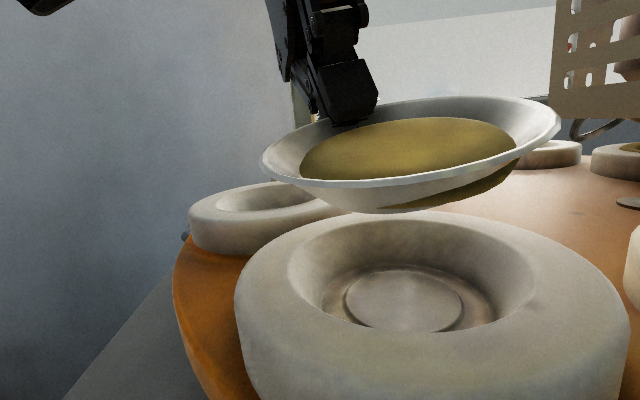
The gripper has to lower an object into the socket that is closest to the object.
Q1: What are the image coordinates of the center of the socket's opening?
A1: [399, 256]
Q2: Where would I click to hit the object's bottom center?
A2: [394, 175]
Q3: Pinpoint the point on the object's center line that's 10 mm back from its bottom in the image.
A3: [391, 143]
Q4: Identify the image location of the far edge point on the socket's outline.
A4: [398, 219]
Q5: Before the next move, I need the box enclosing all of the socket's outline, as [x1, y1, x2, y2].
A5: [291, 219, 533, 330]
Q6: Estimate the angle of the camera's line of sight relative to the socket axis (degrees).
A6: 63.4
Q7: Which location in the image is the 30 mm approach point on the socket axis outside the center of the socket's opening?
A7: [396, 164]
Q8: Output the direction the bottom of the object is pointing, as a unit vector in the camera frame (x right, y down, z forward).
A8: [0.20, 0.88, 0.42]
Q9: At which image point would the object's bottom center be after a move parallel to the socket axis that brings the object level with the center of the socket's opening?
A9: [397, 255]
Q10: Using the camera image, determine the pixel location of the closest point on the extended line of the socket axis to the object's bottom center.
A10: [396, 175]
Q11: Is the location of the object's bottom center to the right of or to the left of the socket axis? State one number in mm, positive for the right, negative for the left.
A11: -0.6
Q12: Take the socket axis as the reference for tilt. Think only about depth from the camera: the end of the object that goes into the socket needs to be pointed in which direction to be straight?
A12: Toward the camera
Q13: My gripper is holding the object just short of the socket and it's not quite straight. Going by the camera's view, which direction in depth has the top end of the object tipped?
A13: Toward the camera
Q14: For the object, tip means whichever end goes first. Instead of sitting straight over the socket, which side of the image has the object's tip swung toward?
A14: Right
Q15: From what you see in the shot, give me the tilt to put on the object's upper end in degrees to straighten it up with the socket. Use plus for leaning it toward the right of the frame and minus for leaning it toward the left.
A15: 3.3°
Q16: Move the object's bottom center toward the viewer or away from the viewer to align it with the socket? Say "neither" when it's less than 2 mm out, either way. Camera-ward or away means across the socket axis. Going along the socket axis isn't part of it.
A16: neither
